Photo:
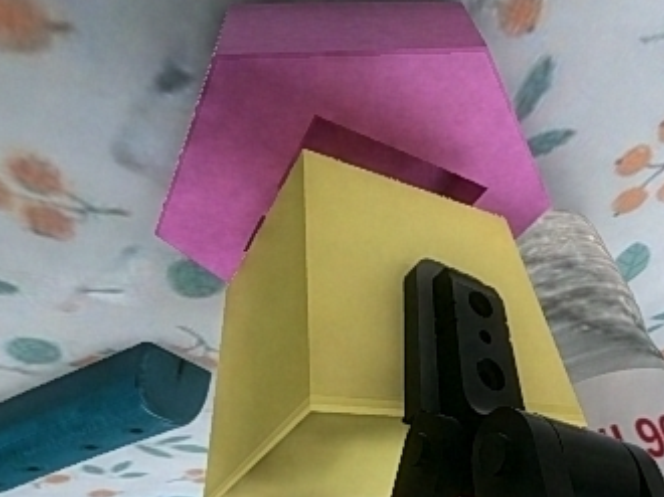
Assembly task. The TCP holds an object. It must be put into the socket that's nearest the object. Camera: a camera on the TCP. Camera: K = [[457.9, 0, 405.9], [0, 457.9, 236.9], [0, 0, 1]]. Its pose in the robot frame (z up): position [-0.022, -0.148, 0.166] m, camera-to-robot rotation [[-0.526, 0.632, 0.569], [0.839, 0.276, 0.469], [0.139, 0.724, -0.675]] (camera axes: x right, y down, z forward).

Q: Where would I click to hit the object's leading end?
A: (362, 255)
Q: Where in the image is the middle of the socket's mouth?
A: (363, 220)
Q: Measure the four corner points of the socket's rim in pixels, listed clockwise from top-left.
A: (315, 113), (488, 188), (395, 290), (243, 251)
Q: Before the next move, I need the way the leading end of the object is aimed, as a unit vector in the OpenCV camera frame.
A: [-0.15, -0.76, 0.63]
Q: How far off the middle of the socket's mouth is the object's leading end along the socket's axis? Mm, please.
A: 26.0 mm
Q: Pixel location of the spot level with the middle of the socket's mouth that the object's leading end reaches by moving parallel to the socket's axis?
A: (357, 203)
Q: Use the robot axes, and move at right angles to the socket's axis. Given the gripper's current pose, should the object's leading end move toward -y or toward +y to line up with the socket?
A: +y
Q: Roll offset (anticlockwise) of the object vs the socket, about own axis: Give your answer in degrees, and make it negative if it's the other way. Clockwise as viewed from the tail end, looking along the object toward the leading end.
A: 0
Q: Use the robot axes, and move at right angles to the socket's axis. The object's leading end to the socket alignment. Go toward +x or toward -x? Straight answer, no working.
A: +x
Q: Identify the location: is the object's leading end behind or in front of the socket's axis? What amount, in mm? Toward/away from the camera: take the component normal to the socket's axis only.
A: 9.0 mm in front
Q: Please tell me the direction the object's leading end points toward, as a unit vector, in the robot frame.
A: [-0.04, -0.04, -1.00]
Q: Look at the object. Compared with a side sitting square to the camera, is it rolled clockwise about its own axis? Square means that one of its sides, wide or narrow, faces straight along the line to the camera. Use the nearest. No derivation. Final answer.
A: yes
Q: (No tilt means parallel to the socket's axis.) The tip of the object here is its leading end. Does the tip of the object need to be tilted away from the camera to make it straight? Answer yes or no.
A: yes
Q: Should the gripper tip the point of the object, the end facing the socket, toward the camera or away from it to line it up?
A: Away from it
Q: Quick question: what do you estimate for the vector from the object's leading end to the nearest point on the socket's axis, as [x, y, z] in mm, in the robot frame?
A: [6.8, 6.2, 0.0]
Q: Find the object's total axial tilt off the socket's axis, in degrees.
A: 3
